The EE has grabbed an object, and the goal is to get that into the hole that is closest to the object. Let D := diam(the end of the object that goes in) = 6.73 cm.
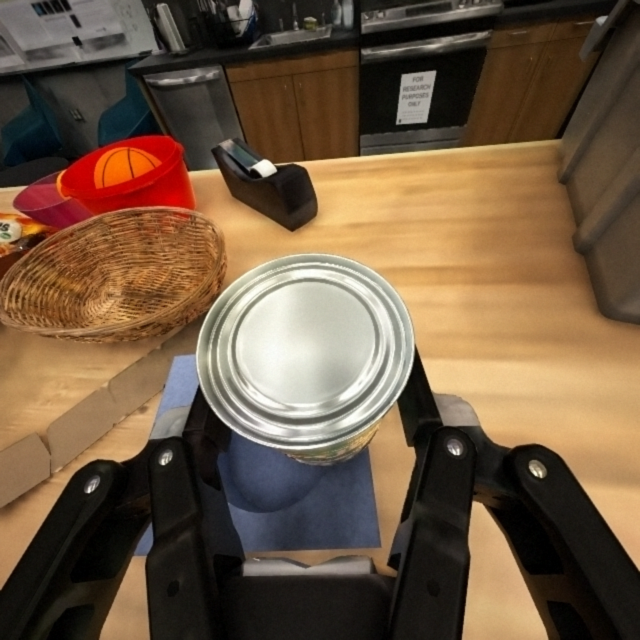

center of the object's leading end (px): (321, 397)
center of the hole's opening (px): (269, 431)
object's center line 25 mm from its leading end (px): (317, 382)
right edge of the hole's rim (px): (335, 429)
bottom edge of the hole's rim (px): (261, 513)
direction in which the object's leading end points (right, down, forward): [0.08, 0.52, 0.85]
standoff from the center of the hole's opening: 5.6 mm
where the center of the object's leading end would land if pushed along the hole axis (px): (322, 400)
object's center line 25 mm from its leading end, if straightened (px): (315, 379)

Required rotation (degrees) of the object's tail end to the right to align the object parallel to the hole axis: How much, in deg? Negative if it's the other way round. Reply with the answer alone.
-2

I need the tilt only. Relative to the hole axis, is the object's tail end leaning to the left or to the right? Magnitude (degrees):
2° right

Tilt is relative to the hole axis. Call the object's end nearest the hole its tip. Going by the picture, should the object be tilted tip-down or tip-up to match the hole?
tip-down

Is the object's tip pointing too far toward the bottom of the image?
No

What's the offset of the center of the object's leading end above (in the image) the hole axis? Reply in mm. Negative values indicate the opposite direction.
15.7

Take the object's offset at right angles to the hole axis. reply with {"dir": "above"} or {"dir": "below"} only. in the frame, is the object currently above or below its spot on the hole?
{"dir": "above"}
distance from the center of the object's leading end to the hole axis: 33.2 mm
